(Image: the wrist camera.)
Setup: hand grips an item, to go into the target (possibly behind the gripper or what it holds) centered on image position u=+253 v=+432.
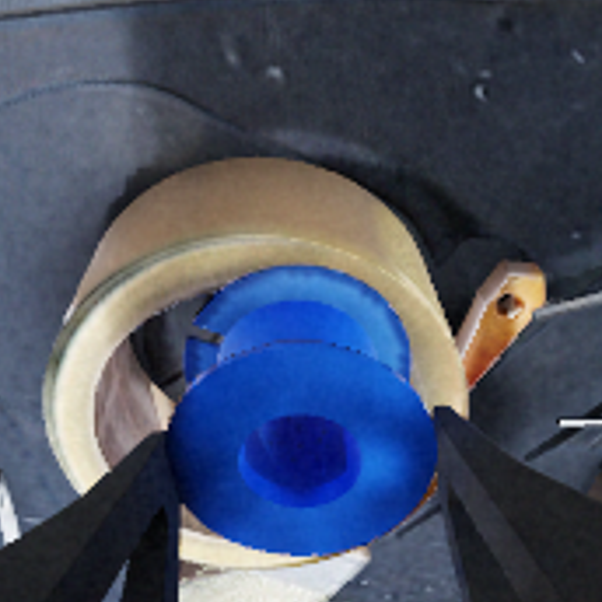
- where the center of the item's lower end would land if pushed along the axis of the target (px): (296, 356)
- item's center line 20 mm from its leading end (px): (298, 419)
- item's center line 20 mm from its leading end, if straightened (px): (300, 422)
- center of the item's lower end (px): (297, 365)

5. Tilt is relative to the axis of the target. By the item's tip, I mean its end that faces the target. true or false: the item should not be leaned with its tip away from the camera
true
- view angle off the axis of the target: 40°

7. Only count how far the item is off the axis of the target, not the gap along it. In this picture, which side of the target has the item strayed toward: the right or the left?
It has strayed toward the right.
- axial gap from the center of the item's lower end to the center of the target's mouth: 4 mm

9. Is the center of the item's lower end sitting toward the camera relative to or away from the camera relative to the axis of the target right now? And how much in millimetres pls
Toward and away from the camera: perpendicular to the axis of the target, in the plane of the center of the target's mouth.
toward, 22 mm

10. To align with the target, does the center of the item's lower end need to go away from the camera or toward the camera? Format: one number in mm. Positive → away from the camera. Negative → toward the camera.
22
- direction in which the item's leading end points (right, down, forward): [-0.08, -0.33, 0.94]
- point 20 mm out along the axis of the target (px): (252, 490)
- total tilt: 3°
